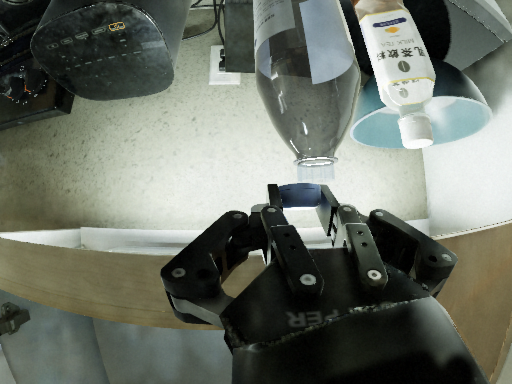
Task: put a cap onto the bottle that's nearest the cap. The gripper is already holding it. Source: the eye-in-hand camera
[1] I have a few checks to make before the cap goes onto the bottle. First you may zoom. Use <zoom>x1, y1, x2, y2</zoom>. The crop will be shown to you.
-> <zoom>250, 120, 360, 230</zoom>
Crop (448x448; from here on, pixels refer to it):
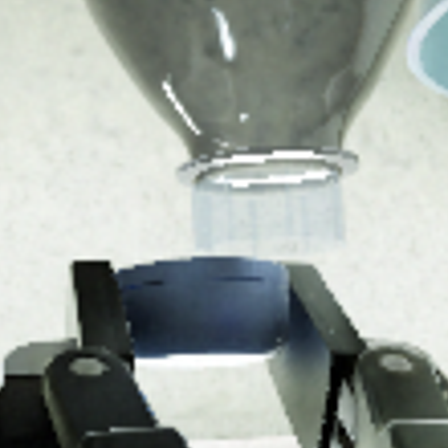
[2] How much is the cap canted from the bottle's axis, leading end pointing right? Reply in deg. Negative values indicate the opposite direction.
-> -1
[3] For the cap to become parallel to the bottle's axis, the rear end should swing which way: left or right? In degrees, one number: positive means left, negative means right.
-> 1
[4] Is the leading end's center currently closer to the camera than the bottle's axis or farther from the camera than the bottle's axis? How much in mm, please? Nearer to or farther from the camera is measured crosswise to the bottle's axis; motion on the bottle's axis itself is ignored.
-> Unclear from this view: probably between 8.0 mm closer and 13.0 mm farther. A closer look or another angle would help.
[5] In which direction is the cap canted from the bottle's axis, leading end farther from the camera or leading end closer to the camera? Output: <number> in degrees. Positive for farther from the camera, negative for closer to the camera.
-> 4
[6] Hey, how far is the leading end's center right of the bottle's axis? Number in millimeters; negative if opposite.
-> -13.3
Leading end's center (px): (196, 274)
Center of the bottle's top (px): (272, 249)
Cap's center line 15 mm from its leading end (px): (200, 360)
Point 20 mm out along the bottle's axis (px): (276, 368)
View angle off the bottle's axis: 83°
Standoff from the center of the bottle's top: 3.3 mm
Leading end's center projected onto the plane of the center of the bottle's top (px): (195, 255)
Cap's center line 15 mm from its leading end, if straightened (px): (198, 360)
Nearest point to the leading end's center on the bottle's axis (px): (273, 268)
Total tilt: 4°
